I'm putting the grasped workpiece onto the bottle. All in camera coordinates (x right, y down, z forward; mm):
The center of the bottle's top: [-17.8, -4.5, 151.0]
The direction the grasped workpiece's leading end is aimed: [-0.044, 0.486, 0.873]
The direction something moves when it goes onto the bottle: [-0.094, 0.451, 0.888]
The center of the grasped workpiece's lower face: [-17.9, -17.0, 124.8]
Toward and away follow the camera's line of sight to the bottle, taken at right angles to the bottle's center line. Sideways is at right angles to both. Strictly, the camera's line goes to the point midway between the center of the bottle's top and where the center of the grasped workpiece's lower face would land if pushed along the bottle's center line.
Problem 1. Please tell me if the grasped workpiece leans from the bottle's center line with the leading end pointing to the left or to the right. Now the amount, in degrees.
right, 3°
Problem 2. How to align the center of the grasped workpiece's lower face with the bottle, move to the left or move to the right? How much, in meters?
right, 0.0028 m
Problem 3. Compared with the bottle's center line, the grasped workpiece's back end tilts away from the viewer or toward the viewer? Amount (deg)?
away, 2°
